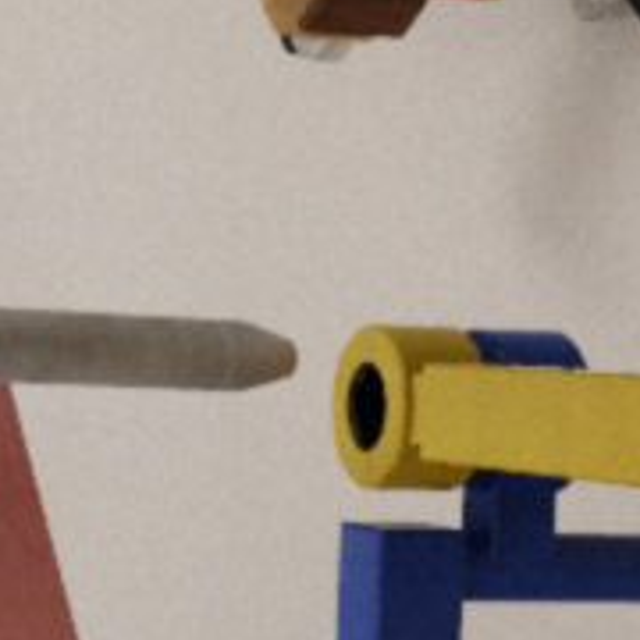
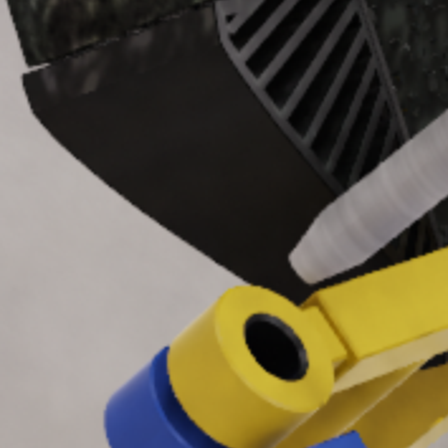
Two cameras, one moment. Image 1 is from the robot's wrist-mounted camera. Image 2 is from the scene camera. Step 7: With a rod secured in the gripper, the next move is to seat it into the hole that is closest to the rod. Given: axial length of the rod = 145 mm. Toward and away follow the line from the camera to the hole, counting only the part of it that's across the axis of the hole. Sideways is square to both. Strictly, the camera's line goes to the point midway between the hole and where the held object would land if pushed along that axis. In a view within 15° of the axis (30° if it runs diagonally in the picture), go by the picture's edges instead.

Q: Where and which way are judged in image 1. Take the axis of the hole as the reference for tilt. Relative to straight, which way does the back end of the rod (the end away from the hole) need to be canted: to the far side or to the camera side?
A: Far side
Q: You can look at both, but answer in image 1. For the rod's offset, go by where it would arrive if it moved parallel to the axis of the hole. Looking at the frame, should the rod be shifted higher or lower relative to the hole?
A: Lower
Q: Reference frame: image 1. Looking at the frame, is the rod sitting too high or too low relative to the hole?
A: Too high
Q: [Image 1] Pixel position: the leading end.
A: (284, 358)
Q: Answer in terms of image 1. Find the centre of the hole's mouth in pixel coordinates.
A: (366, 406)
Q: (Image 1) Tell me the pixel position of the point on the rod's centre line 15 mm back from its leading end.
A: (143, 351)
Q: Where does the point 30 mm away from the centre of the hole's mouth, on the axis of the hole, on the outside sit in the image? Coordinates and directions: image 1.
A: (32, 398)
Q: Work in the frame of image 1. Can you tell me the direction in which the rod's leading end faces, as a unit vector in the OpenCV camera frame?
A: [0.86, 0.05, 0.52]
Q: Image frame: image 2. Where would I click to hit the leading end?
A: (302, 269)
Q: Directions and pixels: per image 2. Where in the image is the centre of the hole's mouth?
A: (276, 346)
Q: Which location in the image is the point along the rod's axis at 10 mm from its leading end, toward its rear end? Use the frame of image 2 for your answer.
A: (382, 204)
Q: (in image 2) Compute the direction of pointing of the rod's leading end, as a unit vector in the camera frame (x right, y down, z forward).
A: [-0.74, 0.58, 0.35]
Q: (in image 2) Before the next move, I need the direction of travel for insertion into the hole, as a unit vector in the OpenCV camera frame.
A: [-0.62, 0.52, 0.59]
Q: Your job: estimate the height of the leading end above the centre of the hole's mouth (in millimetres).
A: 8 mm
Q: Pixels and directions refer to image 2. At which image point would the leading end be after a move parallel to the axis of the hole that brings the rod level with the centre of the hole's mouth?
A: (253, 312)
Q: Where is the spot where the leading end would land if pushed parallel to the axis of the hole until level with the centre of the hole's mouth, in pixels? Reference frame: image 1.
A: (366, 360)
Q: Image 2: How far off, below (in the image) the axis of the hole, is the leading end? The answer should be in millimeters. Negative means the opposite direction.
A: -4
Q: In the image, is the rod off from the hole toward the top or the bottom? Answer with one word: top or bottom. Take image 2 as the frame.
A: top
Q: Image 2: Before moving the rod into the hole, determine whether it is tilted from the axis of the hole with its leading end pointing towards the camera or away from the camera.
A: Towards
